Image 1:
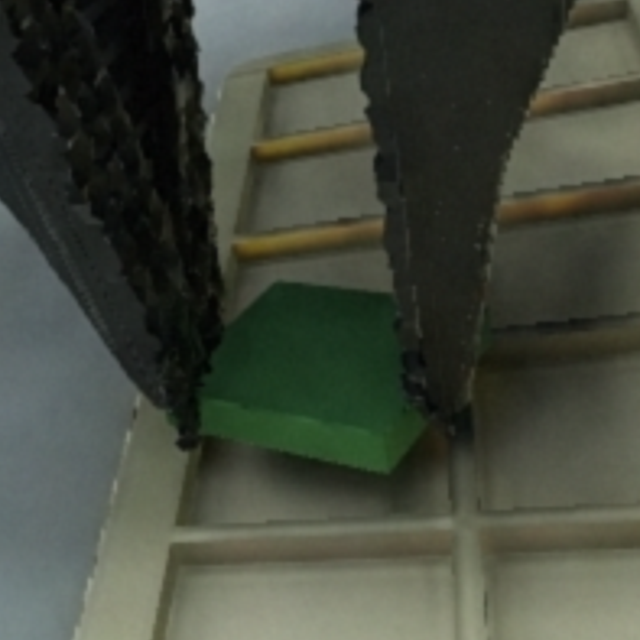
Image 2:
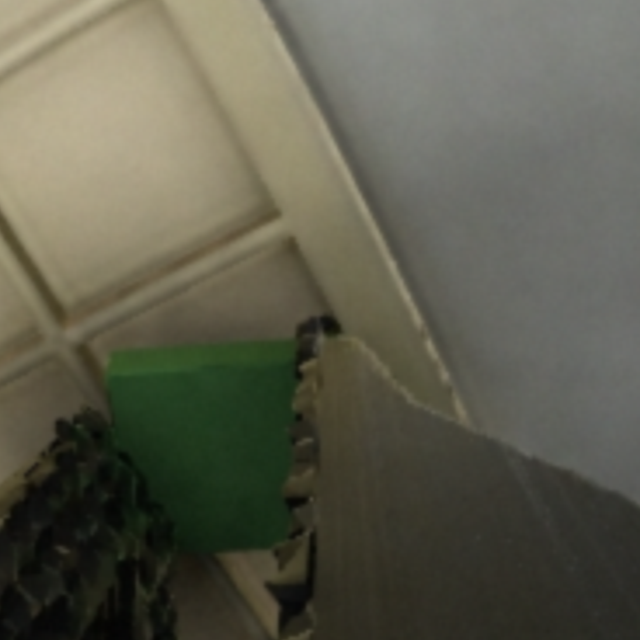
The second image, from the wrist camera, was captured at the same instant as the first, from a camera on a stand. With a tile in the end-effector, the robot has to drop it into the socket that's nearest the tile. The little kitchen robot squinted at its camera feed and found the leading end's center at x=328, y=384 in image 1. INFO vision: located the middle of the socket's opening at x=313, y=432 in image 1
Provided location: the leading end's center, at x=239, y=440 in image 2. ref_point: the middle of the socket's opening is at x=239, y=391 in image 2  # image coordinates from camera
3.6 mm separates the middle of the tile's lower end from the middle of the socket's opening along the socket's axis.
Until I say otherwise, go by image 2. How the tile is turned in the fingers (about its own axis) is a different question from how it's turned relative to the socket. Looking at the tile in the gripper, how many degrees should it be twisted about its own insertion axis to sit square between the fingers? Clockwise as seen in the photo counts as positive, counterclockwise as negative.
-18°

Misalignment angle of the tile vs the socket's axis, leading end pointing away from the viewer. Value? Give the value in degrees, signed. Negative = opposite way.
-5

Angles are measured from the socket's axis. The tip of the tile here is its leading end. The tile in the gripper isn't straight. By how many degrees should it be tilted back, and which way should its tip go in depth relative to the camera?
5°, tip away from the camera

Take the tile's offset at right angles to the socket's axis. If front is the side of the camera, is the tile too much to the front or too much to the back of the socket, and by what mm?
Too much to the back, 4.2 mm.

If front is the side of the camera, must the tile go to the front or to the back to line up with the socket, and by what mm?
To the front, 4.2 mm.

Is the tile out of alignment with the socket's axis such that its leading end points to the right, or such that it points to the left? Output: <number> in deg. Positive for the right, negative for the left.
-1

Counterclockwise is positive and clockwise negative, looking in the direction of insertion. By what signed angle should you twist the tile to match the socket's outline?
+24°

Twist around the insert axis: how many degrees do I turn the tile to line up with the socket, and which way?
24°, counterclockwise
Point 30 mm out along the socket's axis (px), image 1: x=260, y=196
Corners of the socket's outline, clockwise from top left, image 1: x=204, y=369, x=444, y=345, x=453, y=514, x=173, y=527
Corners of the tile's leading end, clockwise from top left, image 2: x=108, y=349, x=354, y=333, x=354, y=519, x=140, y=531
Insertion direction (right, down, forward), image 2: [0.01, -0.48, 0.88]
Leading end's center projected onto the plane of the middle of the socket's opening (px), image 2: x=239, y=423
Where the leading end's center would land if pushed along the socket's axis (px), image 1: x=333, y=409
